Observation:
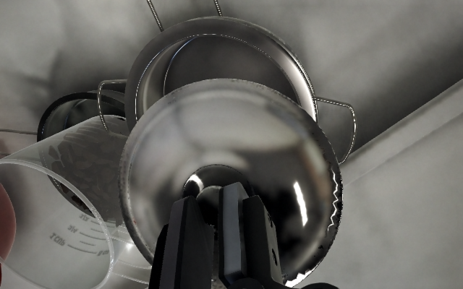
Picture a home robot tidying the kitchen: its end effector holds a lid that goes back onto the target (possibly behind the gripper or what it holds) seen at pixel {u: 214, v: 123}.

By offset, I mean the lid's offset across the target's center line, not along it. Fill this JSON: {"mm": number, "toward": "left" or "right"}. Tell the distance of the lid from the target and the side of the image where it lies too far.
{"mm": 15.2, "toward": "right"}
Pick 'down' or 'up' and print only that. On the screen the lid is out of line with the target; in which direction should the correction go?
up
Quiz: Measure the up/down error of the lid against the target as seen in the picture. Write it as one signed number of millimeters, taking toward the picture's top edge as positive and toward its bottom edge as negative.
-14.4 mm
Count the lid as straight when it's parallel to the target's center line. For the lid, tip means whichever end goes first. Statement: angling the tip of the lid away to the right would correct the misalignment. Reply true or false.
true
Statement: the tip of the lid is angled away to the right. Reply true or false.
false
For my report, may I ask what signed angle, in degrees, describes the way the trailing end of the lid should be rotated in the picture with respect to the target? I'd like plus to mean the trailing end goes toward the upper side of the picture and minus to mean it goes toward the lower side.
-17°
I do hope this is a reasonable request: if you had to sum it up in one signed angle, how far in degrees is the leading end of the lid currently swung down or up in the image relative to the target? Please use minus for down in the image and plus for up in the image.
-17°
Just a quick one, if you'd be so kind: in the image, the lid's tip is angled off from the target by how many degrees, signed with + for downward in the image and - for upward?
+17°
